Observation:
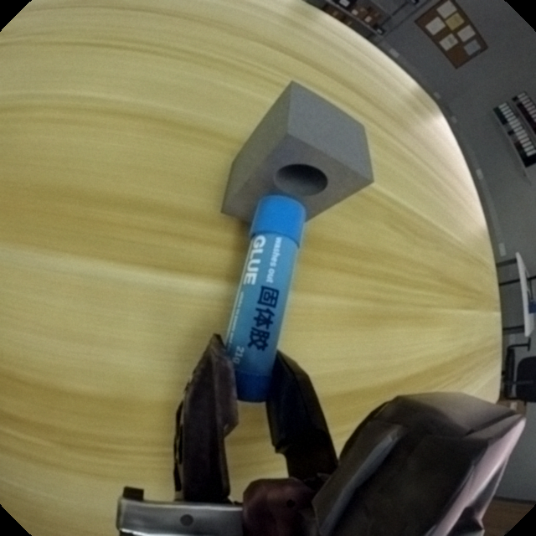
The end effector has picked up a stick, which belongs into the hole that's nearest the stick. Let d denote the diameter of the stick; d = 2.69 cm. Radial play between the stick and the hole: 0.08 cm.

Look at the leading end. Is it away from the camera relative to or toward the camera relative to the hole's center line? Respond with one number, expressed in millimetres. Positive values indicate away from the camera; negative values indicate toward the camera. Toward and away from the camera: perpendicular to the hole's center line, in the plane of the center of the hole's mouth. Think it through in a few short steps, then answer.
Leading end at (282, 209), hole at (300, 181)
Gap along the axis ≈ 10.6 mm
Pushed straight in, it lands at (283, 193)
Its miss has a component of 13.4 px away from the camera
Scale that way ≈ 1.06 px/mm
Offset = 13.4 / 1.06 = 12.6 mm
So: 12.6
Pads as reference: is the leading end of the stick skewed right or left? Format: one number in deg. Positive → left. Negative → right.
1
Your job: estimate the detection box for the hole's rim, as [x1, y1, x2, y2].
[273, 163, 327, 196]
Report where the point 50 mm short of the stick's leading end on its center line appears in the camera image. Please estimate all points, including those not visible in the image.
(261, 297)
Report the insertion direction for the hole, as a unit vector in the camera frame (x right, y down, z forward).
[0.10, -0.95, 0.29]
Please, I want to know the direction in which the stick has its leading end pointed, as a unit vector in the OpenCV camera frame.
[0.22, -0.93, 0.29]
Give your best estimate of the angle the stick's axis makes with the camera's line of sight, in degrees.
59°
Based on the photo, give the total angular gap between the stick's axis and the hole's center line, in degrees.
7°
